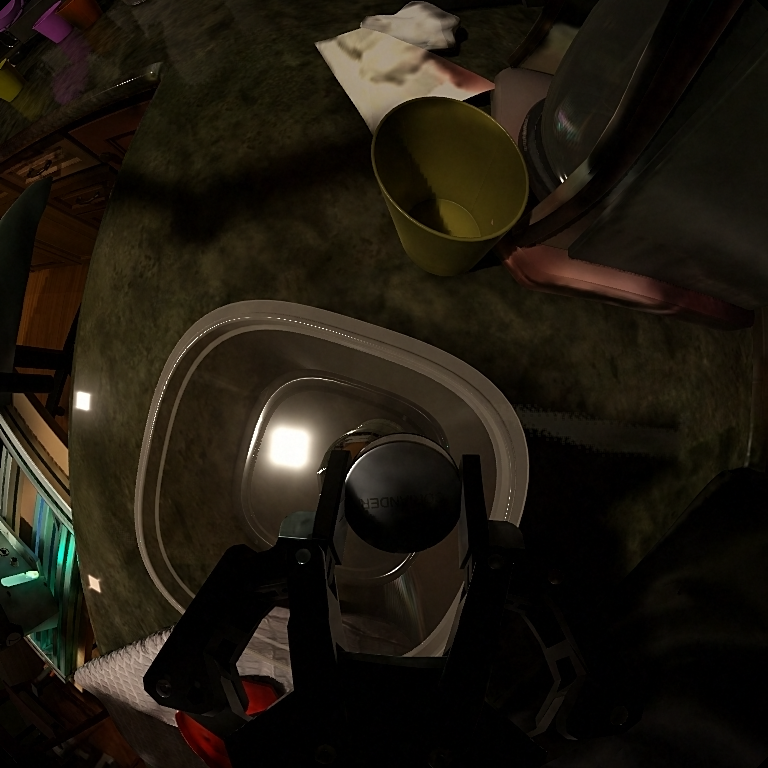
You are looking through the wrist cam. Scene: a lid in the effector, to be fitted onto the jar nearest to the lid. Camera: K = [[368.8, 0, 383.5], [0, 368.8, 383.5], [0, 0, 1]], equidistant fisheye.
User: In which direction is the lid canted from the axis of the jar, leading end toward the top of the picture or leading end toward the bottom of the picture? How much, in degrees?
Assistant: Up, 3°
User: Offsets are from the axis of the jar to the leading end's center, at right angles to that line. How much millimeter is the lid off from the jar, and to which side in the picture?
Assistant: 17.8 mm to the right
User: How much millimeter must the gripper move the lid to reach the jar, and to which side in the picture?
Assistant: 17.8 mm to the left
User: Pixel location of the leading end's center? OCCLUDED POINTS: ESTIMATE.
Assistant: [403, 488]
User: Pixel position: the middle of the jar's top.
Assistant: [360, 482]
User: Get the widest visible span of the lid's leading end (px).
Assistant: 115 px
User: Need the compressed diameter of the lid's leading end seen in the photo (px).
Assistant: 107 px
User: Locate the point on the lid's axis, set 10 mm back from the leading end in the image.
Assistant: [402, 496]
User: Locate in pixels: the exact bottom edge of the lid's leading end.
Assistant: [402, 539]
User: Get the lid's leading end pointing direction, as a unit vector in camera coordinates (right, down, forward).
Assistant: [0.09, -0.03, 1.00]
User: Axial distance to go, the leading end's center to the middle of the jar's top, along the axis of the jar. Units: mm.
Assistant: 8.1 mm
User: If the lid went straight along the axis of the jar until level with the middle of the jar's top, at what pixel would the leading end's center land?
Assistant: [403, 483]
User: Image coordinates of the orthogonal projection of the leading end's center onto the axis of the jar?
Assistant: [357, 487]
